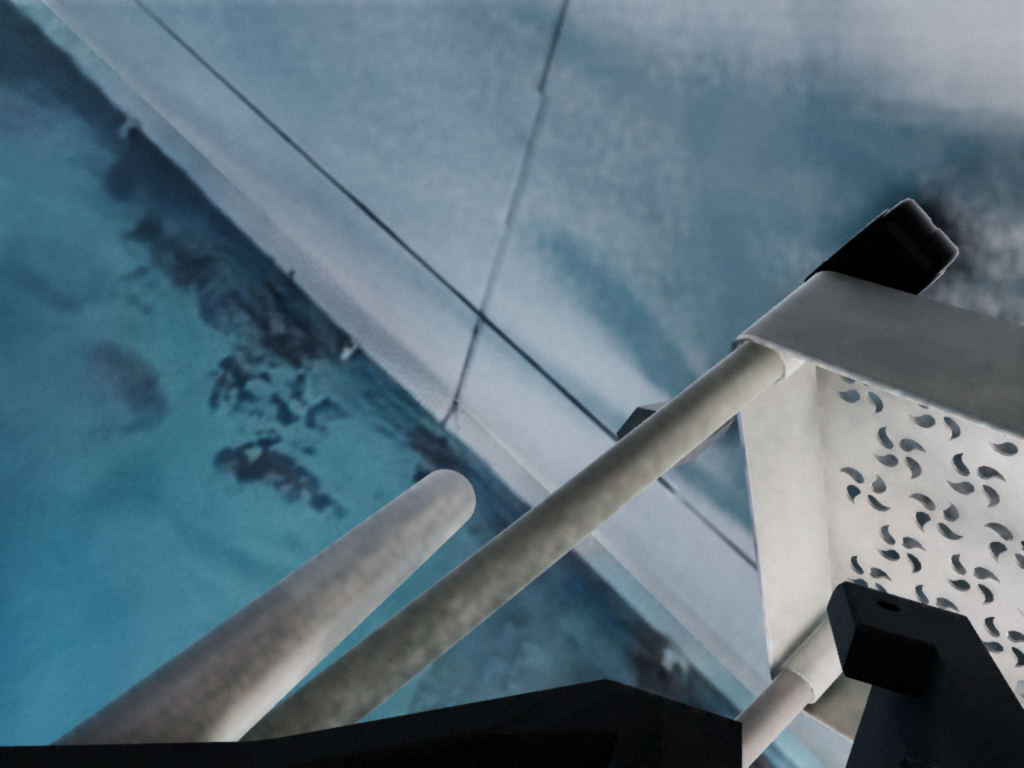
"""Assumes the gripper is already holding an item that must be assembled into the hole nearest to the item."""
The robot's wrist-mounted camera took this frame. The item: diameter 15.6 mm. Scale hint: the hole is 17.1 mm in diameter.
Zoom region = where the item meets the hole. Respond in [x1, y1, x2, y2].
[340, 208, 900, 768]
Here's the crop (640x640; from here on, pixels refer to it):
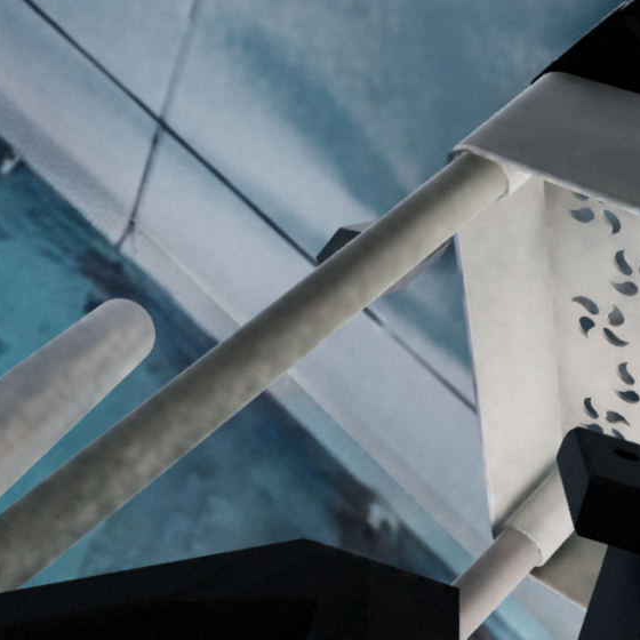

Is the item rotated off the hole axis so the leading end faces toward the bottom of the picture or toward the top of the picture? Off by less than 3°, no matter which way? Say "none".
up

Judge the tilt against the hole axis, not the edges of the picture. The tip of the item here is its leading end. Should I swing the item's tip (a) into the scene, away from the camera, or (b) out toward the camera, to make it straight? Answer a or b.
b

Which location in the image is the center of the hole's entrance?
(352, 265)

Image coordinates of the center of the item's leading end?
(122, 331)

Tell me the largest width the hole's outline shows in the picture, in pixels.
50 px

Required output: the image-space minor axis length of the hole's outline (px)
47 px

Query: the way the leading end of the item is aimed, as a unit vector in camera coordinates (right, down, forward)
[0.22, -0.13, 0.97]

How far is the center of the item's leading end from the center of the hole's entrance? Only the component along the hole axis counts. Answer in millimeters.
168 mm

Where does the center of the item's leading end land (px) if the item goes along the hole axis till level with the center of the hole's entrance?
(352, 264)

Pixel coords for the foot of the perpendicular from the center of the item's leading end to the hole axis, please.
(123, 332)
